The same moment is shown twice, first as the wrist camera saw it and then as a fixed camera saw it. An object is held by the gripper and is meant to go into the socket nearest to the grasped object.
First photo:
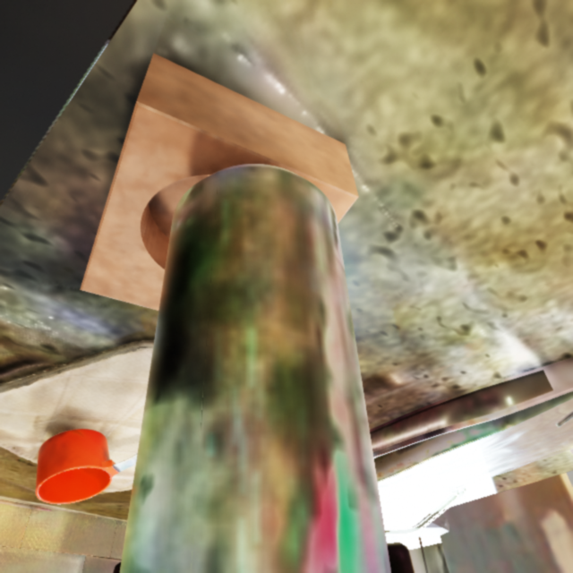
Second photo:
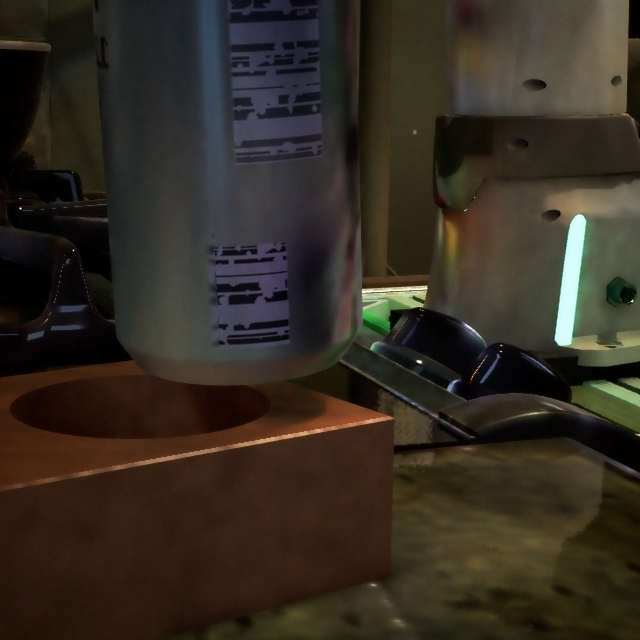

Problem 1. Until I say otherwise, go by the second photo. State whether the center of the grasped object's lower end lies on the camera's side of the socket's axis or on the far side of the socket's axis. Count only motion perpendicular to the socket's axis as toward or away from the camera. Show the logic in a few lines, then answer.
The second photo: leading end at (241, 354), socket at (142, 403)
The first photo: leading end at (255, 218), socket at (216, 237)
Let g be the gap along the axis, d the offset away from the second photo's camera, and s the offset to the right in the second photo
s ≈ 22.9 mm
In the second photo it looks 11.1 mm out along the axis: 0.97 g + 0.25 d - 0.01 s = 11.1
In the first photo it looks -8.0 mm out along the axis: 0.67 g - 0.57 d - 0.48 s = -8.0
Solving: g = 10.0 mm, d = 6.5 mm
Answer: Far side
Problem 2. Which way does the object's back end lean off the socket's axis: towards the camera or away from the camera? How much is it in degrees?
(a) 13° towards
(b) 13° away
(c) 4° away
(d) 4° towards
d
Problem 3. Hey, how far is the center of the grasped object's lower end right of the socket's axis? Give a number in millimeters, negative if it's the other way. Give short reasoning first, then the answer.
Leading end at (241, 354), socket at (142, 403)
Gap along the axis ≈ 10.1 mm
Pushed straight in, it lands at (241, 396)
Its miss has a component of 99.1 px right
Scale that way ≈ 4.32 px/mm
Offset = 99.1 / 4.32 = 22.9 mm
Answer: +22.9
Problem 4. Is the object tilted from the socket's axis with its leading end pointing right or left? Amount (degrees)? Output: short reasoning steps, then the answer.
Leading end at (241, 354)
50 mm back along its center line: (231, 140)
If it were straight, that would be at (242, 139)
The difference has a component of 11.5 px left
At about 4.43 px/mm, that's 11.5 / 4.43 = 2.6 mm
Its back end leans asin(2.6 / 50) = 3° that way, so its leading end points right
Answer: 3° right
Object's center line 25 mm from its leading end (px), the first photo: (255, 272)
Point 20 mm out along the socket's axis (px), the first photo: (214, 273)
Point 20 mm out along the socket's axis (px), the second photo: (141, 318)
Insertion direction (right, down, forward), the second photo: [-0.01, 0.98, 0.18]
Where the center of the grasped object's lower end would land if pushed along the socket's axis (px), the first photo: (255, 201)
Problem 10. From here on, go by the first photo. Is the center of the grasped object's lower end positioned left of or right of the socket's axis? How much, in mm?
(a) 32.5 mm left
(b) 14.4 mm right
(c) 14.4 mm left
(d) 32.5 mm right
b
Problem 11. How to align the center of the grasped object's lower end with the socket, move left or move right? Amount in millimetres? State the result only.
14.4 mm left
